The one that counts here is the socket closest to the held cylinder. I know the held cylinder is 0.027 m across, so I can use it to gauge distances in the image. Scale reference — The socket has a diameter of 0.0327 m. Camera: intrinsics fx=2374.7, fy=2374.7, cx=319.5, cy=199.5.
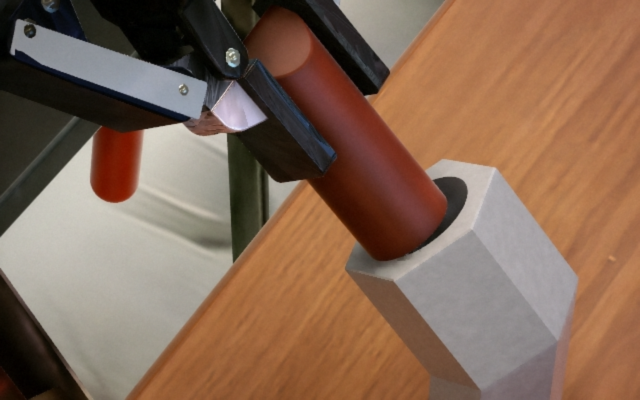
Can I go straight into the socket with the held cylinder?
No. Move the held cylinder 4.0 mm right and 2.2 mm away from the camera. Then guide it straight in.
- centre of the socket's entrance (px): (418, 217)
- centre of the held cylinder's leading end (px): (408, 226)
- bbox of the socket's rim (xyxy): [370, 176, 467, 259]
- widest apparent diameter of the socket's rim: 116 px
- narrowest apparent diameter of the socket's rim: 53 px
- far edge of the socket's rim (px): (402, 196)
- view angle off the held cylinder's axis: 63°
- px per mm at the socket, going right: 3.5
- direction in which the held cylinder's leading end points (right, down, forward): [0.58, 0.69, 0.43]
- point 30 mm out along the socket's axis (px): (359, 141)
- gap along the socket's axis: 0.8 mm
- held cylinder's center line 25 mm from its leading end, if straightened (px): (358, 163)
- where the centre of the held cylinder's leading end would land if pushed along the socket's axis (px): (409, 228)
